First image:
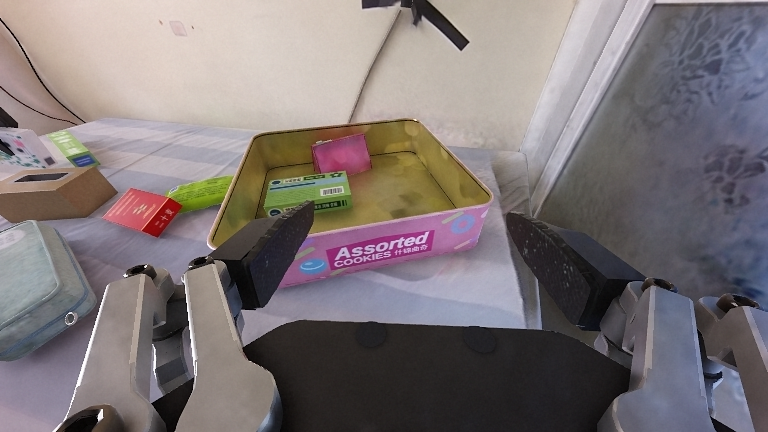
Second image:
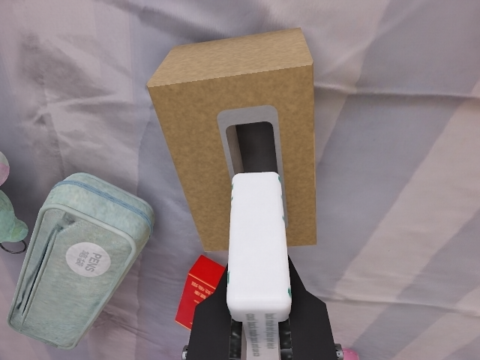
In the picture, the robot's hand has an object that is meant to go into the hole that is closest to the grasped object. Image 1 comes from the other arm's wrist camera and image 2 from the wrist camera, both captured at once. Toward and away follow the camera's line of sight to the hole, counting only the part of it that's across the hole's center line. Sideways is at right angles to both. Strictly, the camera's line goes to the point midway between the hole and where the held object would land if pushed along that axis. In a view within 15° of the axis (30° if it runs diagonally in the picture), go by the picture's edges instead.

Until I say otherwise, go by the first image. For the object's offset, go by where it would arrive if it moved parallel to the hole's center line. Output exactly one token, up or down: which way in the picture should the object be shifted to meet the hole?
down
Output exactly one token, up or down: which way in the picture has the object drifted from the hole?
up
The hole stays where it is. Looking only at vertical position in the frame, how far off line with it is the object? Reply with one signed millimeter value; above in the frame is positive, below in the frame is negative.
+2.9 mm
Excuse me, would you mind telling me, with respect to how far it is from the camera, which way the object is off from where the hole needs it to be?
Too near the camera
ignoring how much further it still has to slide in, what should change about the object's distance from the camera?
make it farther
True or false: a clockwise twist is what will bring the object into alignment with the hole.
False
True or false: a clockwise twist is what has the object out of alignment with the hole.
True
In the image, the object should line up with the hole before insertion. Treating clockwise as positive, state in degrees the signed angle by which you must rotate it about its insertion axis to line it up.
-5°
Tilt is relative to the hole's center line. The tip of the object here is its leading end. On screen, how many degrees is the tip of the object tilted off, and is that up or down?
6°, down
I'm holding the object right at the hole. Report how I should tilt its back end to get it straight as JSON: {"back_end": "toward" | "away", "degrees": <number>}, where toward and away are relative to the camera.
{"back_end": "away", "degrees": 7}
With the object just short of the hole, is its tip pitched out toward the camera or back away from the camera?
Back away from the camera
